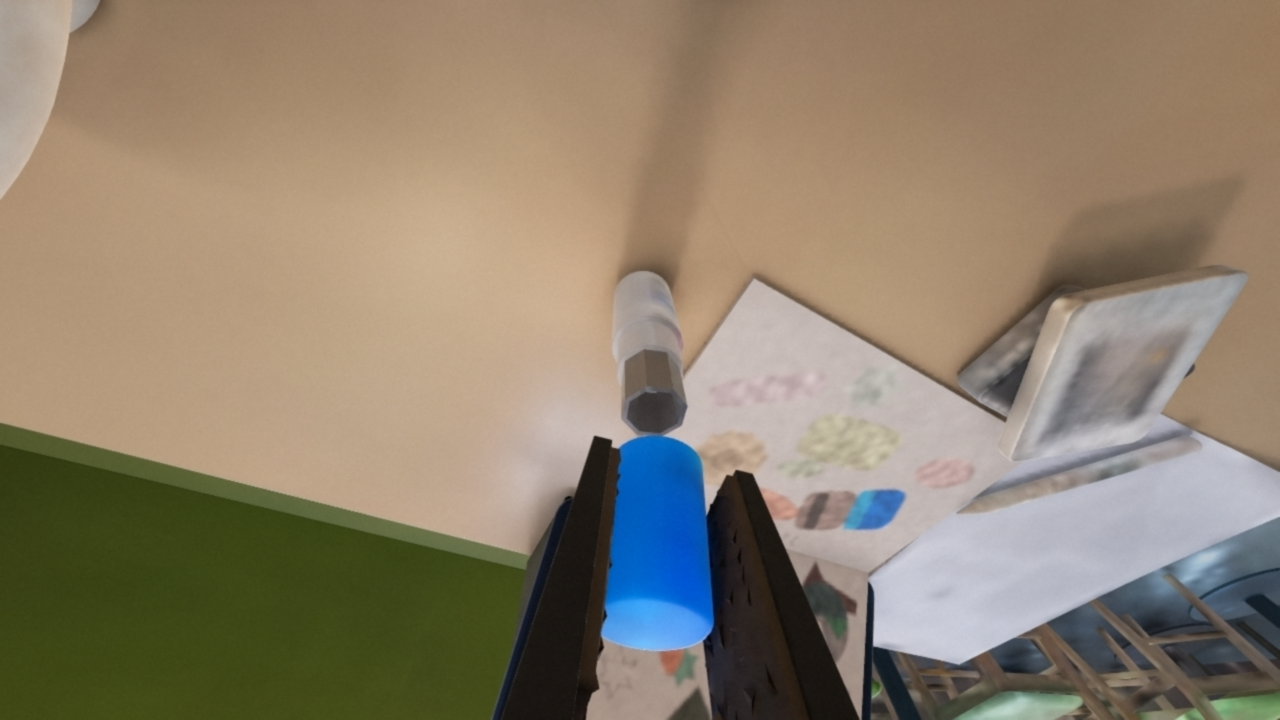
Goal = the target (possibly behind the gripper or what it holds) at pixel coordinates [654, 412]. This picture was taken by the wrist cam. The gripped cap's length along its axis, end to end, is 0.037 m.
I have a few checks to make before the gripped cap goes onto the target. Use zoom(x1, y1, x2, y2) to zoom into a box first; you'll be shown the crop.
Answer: zoom(410, 270, 820, 680)
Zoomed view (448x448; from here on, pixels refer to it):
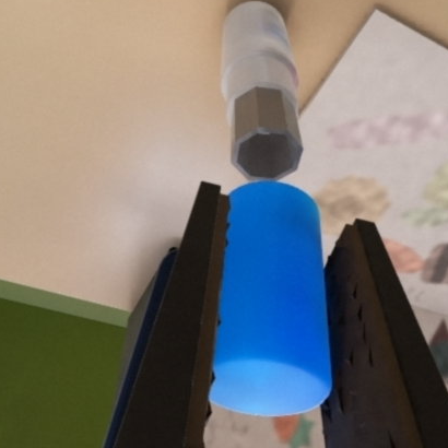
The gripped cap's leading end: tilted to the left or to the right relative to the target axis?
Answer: right
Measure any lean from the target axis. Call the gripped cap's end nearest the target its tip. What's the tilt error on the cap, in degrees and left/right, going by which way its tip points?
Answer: 6° right
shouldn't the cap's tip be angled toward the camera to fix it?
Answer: no
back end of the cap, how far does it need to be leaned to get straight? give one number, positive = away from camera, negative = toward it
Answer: -2°
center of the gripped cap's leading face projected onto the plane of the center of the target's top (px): (265, 177)
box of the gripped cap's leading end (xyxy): [219, 180, 319, 246]
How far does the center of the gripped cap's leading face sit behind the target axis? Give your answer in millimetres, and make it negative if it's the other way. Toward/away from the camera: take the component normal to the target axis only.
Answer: 7.3
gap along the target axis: 13.3 mm
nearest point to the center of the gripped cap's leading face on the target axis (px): (270, 193)
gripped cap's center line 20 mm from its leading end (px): (265, 294)
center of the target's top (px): (266, 155)
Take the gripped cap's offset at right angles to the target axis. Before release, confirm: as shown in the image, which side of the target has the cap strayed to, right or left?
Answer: Left
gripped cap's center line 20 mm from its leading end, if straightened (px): (276, 292)
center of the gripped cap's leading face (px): (269, 215)
